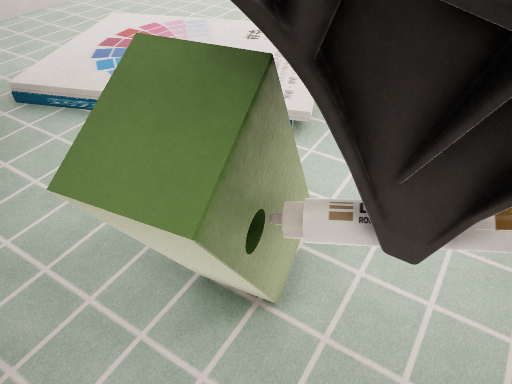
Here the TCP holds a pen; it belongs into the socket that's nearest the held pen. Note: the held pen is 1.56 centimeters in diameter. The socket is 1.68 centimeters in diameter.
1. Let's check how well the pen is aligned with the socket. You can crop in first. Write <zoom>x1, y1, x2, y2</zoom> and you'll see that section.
<zoom>150, 70, 360, 280</zoom>
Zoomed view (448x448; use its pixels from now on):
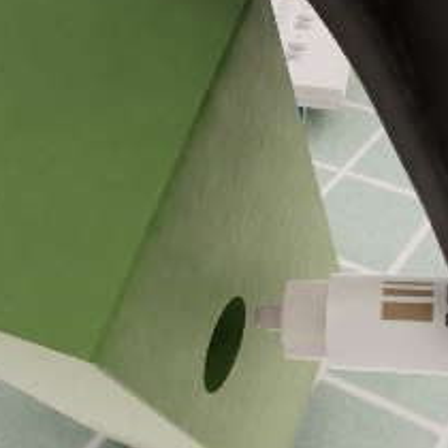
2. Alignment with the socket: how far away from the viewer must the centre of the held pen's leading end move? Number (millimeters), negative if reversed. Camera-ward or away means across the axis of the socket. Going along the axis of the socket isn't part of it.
-2.0
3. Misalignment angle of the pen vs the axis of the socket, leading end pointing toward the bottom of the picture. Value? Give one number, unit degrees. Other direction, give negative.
14
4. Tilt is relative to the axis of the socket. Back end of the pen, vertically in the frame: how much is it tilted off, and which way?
14°, up
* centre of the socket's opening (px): (225, 344)
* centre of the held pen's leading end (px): (254, 317)
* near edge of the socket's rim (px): (209, 341)
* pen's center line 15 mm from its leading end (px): (343, 320)
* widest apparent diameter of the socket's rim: 101 px
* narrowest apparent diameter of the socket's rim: 30 px
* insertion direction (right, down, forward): [-0.91, -0.26, 0.33]
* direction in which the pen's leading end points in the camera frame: [-0.97, -0.02, 0.26]
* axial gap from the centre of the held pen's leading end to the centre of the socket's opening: 2.7 mm
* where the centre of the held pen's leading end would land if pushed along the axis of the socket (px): (239, 312)
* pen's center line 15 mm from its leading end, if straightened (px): (339, 343)
